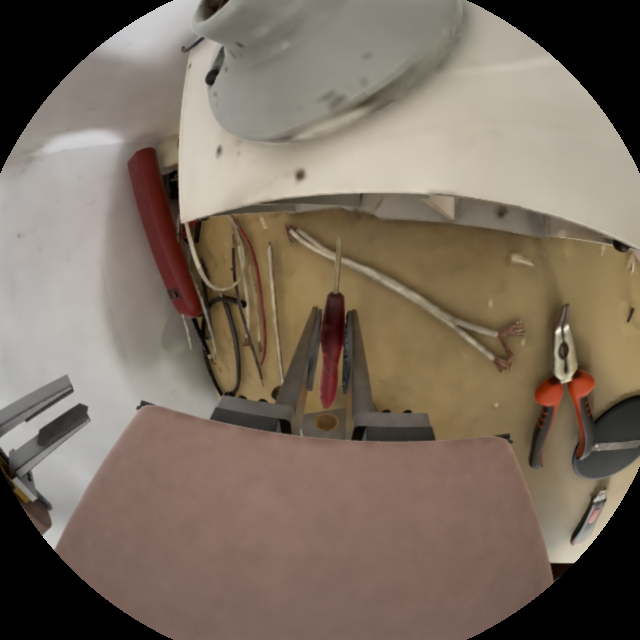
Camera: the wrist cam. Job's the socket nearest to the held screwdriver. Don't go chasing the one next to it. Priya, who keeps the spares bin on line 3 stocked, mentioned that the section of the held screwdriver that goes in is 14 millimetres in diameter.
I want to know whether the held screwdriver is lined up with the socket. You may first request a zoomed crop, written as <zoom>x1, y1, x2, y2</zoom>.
<zoom>260, 350, 360, 450</zoom>
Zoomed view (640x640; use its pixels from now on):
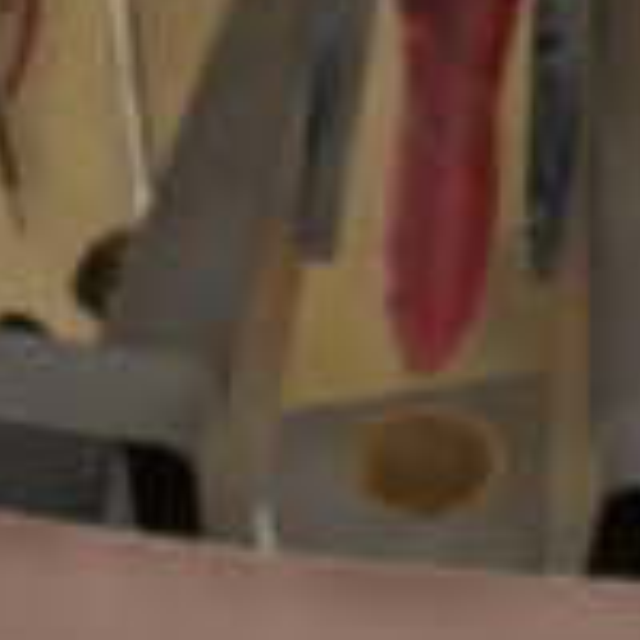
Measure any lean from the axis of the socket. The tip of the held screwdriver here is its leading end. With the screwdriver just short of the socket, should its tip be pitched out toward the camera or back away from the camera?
Out toward the camera
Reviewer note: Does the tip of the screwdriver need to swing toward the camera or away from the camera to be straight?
The tip needs to swing 10° toward the camera.
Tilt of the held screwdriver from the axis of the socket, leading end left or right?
Left
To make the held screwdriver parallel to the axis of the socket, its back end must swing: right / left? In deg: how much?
Left, 4°
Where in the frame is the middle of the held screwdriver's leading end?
(424, 369)
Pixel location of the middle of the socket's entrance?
(424, 460)
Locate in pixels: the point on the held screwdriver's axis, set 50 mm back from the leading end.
(446, 105)
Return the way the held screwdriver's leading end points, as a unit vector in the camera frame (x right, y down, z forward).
[-0.03, 0.85, 0.53]
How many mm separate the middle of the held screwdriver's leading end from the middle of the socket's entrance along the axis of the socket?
18 mm
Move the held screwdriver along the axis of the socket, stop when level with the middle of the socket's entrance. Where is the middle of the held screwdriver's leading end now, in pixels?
(426, 460)
